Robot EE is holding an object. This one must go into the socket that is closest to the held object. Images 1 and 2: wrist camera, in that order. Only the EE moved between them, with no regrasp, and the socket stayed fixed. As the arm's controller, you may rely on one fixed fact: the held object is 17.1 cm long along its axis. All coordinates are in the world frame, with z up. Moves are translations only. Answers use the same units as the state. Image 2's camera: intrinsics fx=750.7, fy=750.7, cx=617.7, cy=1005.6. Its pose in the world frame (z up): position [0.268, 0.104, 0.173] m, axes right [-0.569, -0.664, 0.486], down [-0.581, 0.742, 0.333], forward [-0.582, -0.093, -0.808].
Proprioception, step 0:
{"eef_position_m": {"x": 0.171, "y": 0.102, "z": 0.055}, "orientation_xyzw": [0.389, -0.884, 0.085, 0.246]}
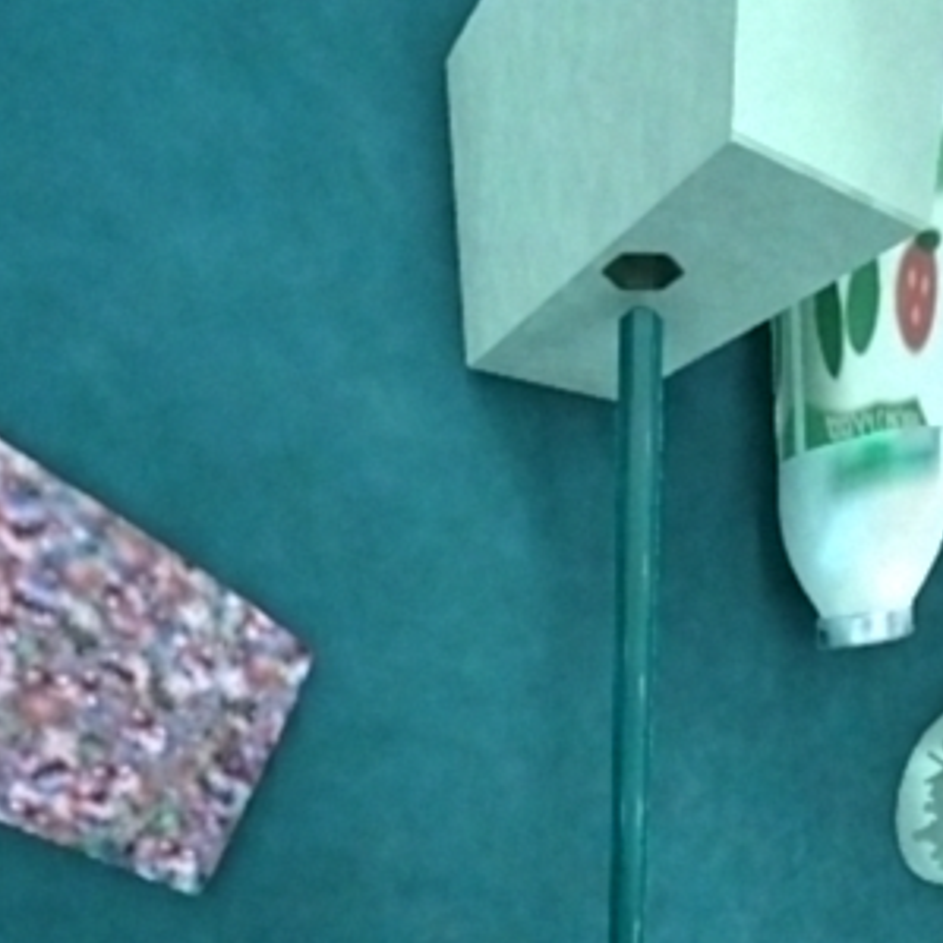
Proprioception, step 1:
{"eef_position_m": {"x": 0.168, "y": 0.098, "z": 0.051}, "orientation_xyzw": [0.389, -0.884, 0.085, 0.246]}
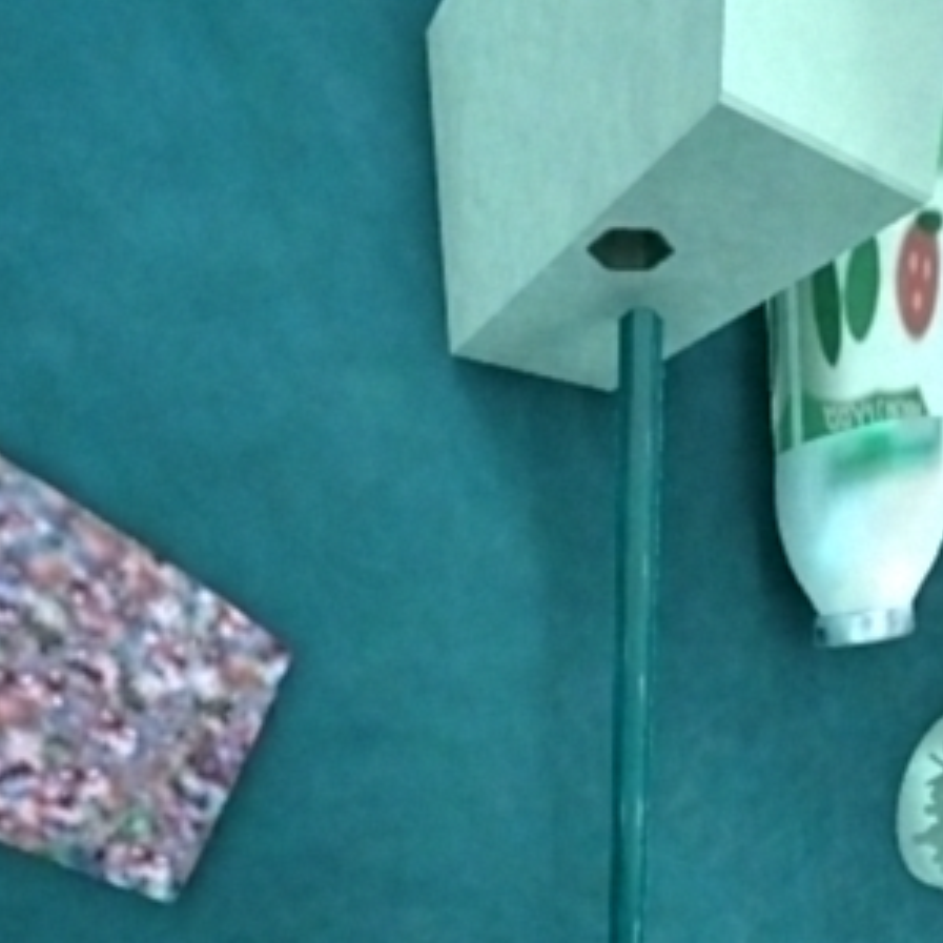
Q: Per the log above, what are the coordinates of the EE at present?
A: {"x": 0.168, "y": 0.098, "z": 0.051}
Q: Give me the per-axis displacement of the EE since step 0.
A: {"x": -0.003, "y": -0.004, "z": -0.004}
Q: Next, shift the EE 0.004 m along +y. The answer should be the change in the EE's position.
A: {"x": 0.000, "y": 0.004, "z": 0.000}
